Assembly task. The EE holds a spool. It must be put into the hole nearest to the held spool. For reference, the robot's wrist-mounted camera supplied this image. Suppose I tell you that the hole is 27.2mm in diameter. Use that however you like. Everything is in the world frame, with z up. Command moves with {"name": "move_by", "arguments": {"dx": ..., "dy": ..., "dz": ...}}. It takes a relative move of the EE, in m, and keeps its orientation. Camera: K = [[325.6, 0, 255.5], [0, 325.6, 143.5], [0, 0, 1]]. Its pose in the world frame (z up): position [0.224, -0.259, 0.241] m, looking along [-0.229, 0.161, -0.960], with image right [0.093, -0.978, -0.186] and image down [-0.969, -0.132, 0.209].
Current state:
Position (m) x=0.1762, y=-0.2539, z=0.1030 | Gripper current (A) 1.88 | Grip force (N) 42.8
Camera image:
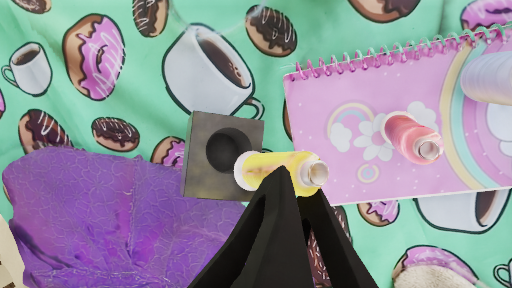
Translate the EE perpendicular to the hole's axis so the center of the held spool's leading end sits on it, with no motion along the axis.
{"name": "move_by", "arguments": {"dx": 0.0109, "dy": 0.0129, "dz": 0.0024}}
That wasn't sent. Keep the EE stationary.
{"name": "move_by", "arguments": {"dx": 0.0000, "dy": 0.0000, "dz": 0.0000}}
